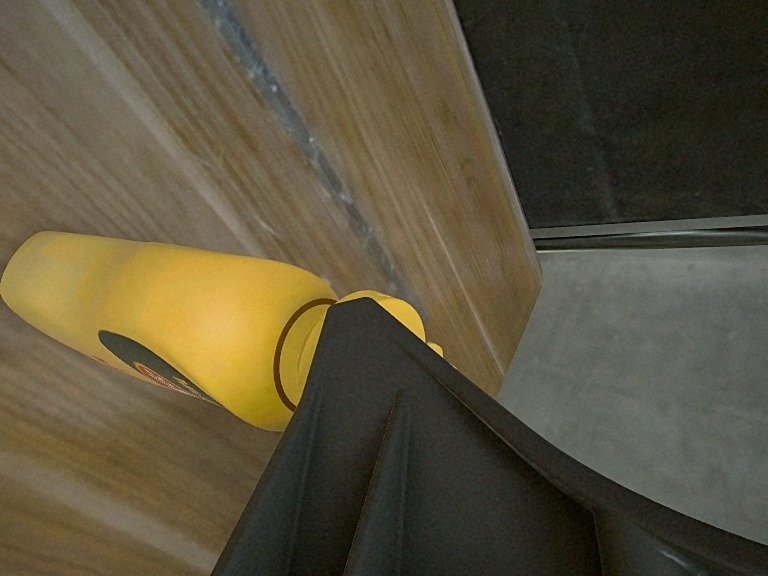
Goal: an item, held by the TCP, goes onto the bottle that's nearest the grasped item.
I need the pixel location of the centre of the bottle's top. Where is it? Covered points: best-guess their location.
[336, 361]
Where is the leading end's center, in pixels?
[354, 359]
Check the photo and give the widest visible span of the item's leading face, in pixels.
145 px
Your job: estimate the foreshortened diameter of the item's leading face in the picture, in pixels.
92 px
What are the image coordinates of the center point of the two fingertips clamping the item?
[386, 340]
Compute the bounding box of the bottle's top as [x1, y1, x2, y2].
[296, 307, 371, 415]
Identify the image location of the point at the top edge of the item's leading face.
[379, 292]
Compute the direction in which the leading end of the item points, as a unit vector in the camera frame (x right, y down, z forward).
[-0.73, -0.24, 0.64]
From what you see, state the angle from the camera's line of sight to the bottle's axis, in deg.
49°
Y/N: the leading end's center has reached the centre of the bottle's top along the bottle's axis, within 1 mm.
no
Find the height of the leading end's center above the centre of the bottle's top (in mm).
20.2 mm
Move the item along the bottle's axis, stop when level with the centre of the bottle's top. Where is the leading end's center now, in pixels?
[304, 347]
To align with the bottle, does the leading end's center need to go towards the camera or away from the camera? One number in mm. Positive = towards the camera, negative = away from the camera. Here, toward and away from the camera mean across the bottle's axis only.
-16.2
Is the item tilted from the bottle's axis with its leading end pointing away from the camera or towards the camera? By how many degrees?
away, 1°
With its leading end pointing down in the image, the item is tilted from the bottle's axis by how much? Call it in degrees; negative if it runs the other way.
-9
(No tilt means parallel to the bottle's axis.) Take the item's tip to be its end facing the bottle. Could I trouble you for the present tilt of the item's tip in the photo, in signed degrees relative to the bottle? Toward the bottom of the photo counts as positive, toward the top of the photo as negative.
-9°
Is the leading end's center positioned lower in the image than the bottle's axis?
no
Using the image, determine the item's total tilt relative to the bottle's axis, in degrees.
9°
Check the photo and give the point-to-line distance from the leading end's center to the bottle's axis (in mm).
16.3 mm
